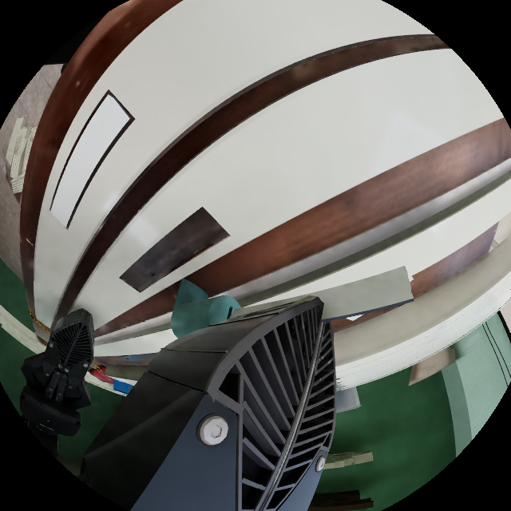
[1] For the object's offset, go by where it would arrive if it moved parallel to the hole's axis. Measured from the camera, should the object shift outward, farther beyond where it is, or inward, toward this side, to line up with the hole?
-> Outward

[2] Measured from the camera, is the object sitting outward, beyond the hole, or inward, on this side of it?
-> Inward

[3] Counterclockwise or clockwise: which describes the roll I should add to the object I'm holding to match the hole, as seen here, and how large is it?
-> Counterclockwise, 21°.

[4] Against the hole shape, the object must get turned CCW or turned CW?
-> CCW

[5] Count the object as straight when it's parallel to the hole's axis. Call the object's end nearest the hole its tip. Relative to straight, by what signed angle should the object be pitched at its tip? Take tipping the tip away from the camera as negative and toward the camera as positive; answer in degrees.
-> +7°

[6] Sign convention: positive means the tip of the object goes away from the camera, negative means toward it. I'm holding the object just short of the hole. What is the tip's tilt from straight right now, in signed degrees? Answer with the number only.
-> 7

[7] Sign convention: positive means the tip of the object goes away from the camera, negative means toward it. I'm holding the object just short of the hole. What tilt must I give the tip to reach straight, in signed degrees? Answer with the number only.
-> -7
